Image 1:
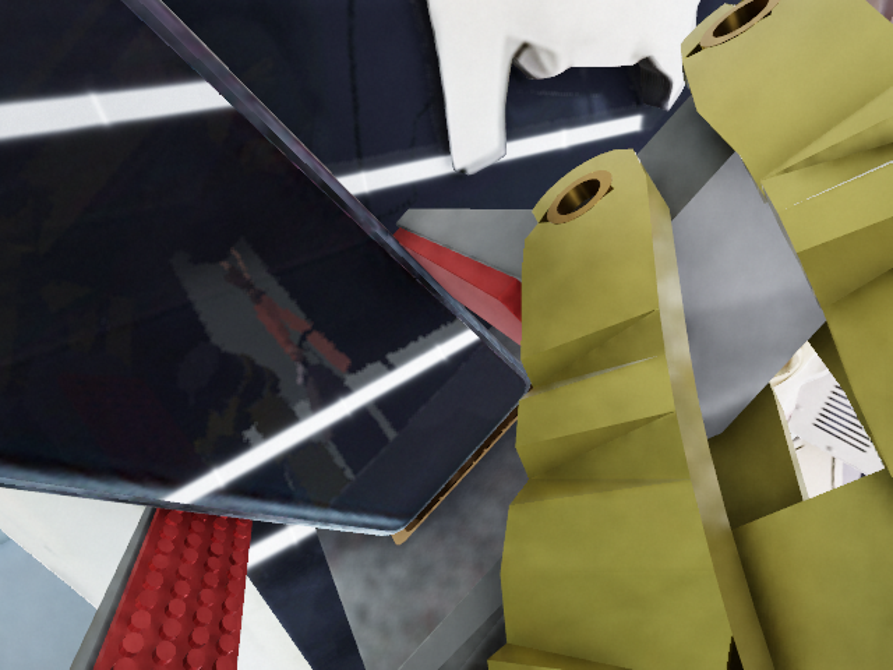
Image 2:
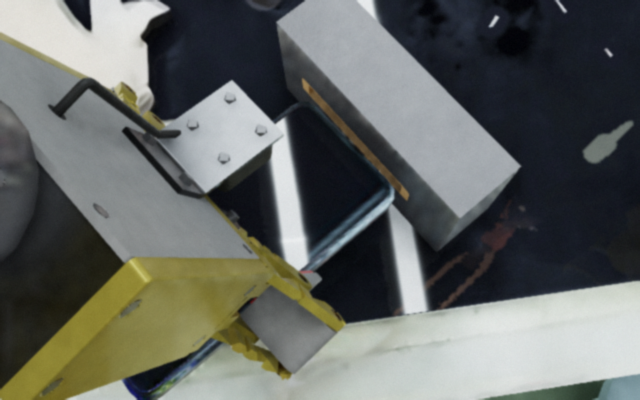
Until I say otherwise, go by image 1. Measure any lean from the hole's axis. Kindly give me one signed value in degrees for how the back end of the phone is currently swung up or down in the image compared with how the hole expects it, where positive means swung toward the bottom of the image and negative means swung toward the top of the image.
+4°
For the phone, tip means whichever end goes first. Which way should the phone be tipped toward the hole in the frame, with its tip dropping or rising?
dropping
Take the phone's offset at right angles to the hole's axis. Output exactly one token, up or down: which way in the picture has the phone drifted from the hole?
down
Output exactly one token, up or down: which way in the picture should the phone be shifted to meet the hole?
up
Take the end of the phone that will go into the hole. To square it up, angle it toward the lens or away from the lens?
Toward the lens
